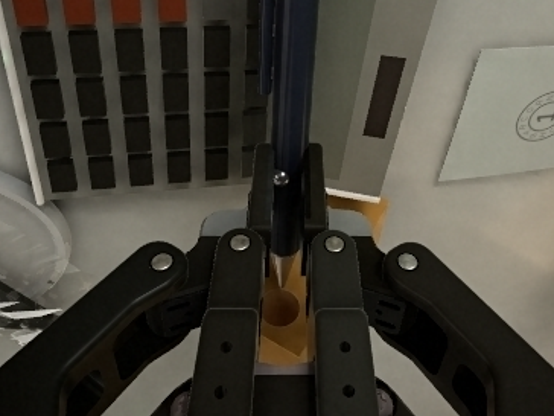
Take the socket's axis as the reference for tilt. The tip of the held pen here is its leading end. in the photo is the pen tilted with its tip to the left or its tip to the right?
right
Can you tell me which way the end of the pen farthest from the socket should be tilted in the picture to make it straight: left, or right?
Right
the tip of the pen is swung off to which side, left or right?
right
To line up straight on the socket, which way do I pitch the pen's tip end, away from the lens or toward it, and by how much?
Away from the lens, 11°
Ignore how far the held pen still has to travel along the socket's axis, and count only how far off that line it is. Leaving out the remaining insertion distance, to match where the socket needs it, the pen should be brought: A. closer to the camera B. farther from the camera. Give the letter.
A
